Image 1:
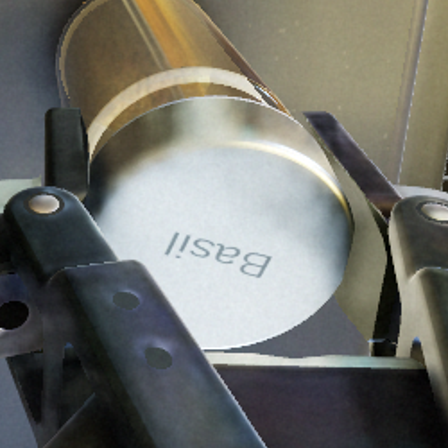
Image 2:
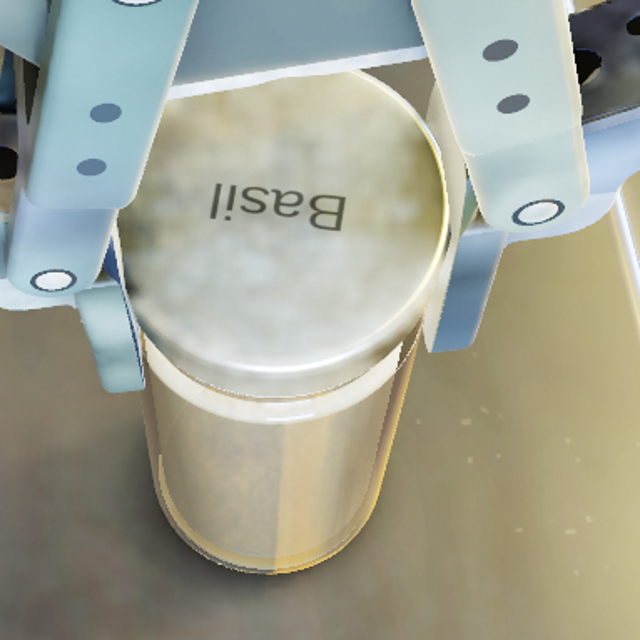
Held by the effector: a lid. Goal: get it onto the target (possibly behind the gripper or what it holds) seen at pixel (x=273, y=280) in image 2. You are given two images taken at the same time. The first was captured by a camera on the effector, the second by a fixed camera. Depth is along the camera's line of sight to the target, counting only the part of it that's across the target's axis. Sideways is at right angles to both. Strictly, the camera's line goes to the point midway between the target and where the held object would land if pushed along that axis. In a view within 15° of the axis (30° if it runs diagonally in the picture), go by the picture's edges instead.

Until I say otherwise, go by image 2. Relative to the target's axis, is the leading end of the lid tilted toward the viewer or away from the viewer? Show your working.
Leading end at (276, 246)
10 mm back along its center line: (276, 219)
If it were straight, that would be at (278, 207)
The difference has a component of 11.4 px toward the viewer
At about 6.45 px/mm, that's 11.4 / 6.45 = 1.8 mm
Its rear end leans asin(1.8 / 10) = 10° that way, so its leading end points away from the viewer
So: away
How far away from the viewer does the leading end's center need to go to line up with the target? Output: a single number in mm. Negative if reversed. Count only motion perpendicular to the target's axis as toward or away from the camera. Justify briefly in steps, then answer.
Image 2: leading end at (276, 246), target at (273, 280)
Image 1: leading end at (204, 202), target at (192, 181)
Let g be the gap along the axis, d the offset away from image 2's camera, and s the offset to the right in image 2
s ≈ 0.2 mm
In image 2 it looks 4.7 mm out along the axis: 0.5 g + 0.87 d = 4.7
In image 1 it looks 4.1 mm out along the axis: 0.48 g - 0.71 d + 0.51 s = 4.1
Solving: g = 8.8 mm, d = 0.3 mm
So: -0.3
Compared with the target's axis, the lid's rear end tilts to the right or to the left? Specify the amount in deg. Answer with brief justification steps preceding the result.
Leading end at (276, 246)
10 mm back along its center line: (276, 219)
If it were straight, that would be at (278, 207)
The difference has a component of 0.7 px to the left
At about 7.67 px/mm, that's 0.7 / 7.67 = 0.1 mm
Its rear end leans asin(0.1 / 10) = 1° that way, so its leading end points to the right
So: 1° left
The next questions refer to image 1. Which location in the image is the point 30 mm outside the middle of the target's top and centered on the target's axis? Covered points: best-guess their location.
(232, 269)
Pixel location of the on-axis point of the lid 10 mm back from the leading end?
(213, 239)
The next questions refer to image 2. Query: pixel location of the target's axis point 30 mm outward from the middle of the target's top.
(278, 159)
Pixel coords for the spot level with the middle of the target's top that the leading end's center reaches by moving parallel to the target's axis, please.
(274, 278)
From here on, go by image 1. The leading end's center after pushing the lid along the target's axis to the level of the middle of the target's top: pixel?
(193, 180)
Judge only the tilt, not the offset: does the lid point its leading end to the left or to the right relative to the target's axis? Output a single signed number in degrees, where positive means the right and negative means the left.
+6
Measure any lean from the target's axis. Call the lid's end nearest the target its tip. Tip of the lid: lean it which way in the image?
Left
